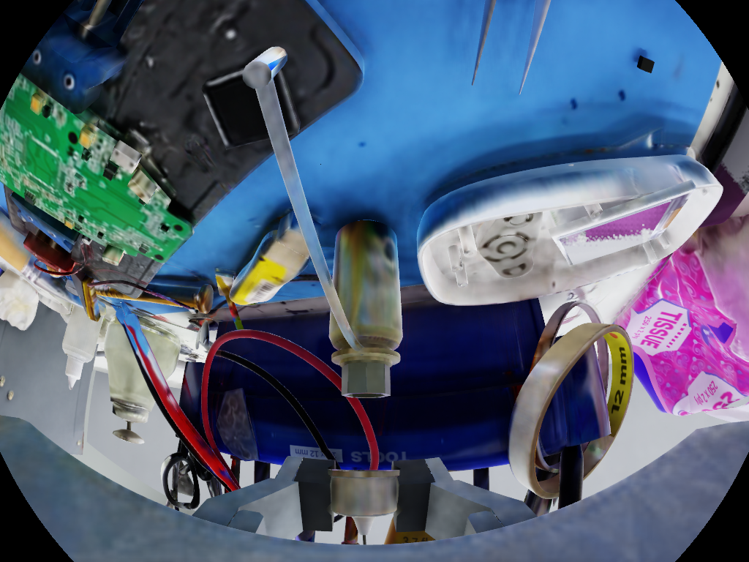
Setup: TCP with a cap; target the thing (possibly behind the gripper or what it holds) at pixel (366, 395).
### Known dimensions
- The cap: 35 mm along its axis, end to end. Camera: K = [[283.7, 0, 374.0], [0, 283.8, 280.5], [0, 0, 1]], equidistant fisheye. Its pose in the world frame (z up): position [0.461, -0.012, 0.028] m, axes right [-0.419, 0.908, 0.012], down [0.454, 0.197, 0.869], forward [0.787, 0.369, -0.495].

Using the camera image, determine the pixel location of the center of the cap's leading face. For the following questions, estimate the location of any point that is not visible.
x=363, y=470
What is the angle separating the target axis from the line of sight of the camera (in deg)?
83
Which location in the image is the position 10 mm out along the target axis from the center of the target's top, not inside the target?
x=366, y=430
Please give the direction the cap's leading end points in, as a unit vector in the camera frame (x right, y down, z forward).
[-0.01, -0.80, 0.60]
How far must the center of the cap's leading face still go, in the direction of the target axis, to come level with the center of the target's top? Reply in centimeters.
2.2 cm
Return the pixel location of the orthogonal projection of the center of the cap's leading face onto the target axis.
x=366, y=471
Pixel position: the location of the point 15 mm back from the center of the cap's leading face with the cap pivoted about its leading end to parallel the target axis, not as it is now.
x=364, y=518
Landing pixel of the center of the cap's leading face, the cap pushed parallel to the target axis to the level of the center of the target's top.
x=363, y=396
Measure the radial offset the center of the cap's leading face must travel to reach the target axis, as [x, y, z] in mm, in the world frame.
[-2.0, 0.0, 0.0]
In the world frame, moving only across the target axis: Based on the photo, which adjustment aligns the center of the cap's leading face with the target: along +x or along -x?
-x
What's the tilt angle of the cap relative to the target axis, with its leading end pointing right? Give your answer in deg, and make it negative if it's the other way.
1
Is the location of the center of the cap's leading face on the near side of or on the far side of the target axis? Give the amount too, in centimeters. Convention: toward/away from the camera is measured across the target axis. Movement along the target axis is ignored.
Hard to tell from this view: somewhere between 0.7 cm to the near side and 0.4 cm to the far side. I'd look again from closer, or from another side.
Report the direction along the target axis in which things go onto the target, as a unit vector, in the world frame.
[0.00, 0.00, -1.00]
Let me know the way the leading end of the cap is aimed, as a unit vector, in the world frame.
[0.11, 0.06, -0.99]
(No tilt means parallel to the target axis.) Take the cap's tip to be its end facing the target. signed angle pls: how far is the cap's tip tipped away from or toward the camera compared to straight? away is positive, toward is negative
+7°
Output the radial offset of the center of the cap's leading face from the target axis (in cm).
0.2
